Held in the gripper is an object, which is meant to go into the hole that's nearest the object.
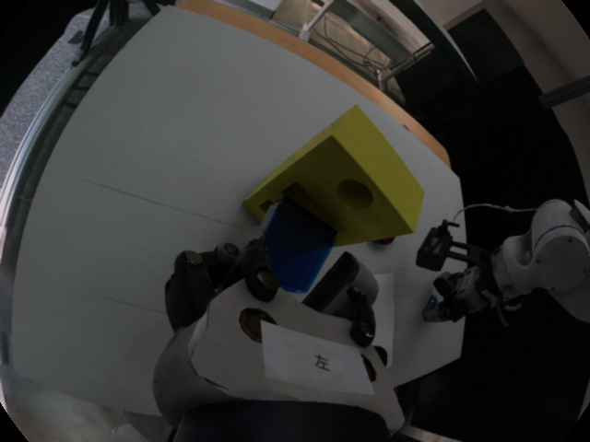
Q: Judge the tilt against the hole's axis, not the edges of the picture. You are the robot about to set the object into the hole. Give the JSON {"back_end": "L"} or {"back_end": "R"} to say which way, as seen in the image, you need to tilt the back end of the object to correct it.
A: {"back_end": "L"}

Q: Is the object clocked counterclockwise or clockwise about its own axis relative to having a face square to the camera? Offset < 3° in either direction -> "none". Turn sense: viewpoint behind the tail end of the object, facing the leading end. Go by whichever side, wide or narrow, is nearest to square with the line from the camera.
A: clockwise

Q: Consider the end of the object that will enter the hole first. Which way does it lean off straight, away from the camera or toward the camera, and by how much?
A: Toward the camera, 12°

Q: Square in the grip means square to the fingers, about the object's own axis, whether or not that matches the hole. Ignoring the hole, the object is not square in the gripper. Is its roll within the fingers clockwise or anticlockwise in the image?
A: Clockwise

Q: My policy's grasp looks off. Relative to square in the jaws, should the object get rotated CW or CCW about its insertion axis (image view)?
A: CCW

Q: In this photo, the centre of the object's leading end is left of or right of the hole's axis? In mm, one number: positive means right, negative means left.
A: -2.0
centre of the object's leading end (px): (307, 214)
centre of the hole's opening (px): (313, 211)
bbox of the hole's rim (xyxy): [280, 181, 346, 235]
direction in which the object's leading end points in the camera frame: [0.45, -0.85, 0.28]
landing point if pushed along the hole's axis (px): (311, 207)
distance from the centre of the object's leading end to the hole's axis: 3.6 mm
